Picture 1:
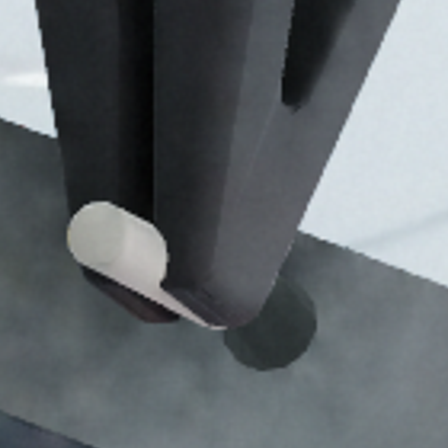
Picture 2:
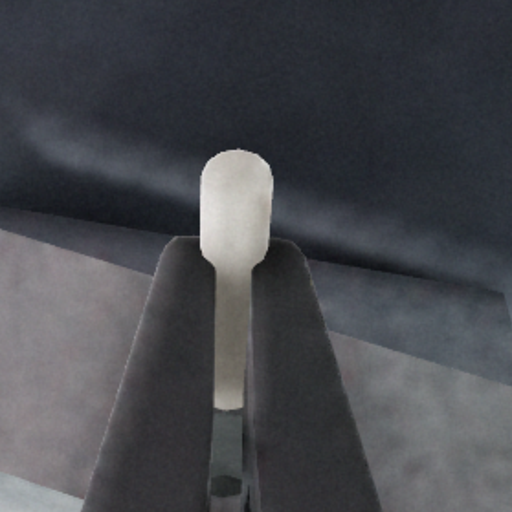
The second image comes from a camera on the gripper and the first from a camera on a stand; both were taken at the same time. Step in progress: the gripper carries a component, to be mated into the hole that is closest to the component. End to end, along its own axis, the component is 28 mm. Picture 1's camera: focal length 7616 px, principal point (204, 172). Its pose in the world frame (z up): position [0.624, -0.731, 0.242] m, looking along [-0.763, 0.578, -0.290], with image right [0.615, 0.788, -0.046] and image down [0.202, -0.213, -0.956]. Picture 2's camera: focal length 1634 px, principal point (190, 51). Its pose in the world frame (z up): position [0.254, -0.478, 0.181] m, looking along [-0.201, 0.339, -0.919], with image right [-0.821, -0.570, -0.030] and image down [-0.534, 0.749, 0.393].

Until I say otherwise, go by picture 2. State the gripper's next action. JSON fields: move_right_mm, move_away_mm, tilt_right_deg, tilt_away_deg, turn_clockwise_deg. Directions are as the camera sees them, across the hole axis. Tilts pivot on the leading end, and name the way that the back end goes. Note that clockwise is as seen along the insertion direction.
{"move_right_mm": -0.2, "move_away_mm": -1.6, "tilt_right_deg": -1, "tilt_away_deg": -8, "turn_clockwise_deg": 0}
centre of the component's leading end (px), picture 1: (221, 299)
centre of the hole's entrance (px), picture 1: (269, 323)
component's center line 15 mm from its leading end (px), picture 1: (156, 265)
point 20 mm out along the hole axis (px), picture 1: (193, 242)
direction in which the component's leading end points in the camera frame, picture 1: [0.30, 0.17, 0.94]
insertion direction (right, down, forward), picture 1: [0.27, 0.30, 0.91]
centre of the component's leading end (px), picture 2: (227, 386)
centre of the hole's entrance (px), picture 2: (223, 454)
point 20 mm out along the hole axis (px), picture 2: (224, 363)
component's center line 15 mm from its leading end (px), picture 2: (232, 282)
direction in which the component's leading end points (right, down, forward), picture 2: [-0.01, 0.64, 0.77]
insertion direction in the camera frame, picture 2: [0.01, 0.53, 0.85]
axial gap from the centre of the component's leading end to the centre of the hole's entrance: 11 mm
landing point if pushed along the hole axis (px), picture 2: (226, 435)
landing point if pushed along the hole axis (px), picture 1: (263, 344)

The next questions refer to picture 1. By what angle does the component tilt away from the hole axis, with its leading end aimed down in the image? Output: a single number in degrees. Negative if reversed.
-7.5

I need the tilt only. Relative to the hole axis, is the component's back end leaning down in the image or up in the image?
down
